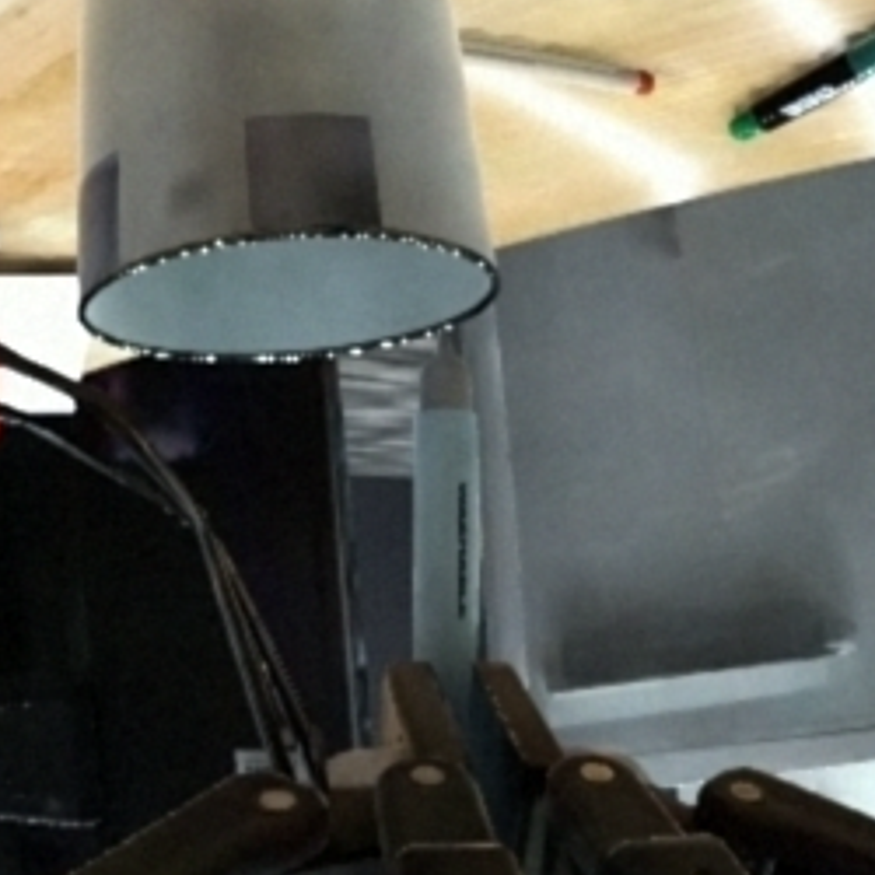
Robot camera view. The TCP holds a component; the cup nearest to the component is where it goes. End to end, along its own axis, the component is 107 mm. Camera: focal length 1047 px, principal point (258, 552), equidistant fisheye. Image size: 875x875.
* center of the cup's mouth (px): (289, 309)
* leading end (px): (443, 331)
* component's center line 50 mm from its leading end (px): (444, 629)
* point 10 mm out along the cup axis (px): (293, 364)
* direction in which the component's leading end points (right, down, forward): [0.02, -0.99, 0.11]
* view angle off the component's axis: 71.7°
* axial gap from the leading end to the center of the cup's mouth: 6.7 mm
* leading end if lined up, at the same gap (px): (291, 346)
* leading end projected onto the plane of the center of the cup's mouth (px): (439, 293)
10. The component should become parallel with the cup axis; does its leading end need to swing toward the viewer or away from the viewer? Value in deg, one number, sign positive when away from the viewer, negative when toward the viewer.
-3.0
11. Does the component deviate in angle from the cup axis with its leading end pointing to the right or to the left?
right
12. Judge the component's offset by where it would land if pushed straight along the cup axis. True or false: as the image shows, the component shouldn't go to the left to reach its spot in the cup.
False
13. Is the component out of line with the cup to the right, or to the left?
right
